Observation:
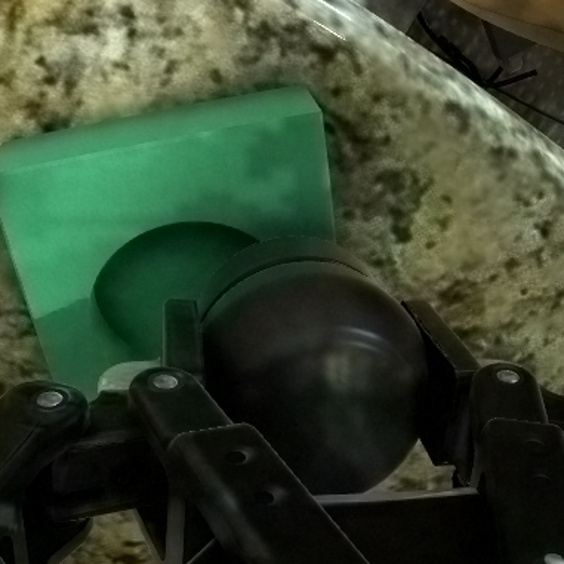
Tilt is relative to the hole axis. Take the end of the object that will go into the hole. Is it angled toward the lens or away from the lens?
Away from the lens

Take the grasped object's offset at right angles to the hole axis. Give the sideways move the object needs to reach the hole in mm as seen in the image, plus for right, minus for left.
-23 mm

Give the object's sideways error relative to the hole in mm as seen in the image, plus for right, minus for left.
+23 mm

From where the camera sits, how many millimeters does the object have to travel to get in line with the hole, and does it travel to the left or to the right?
23 mm, to the left
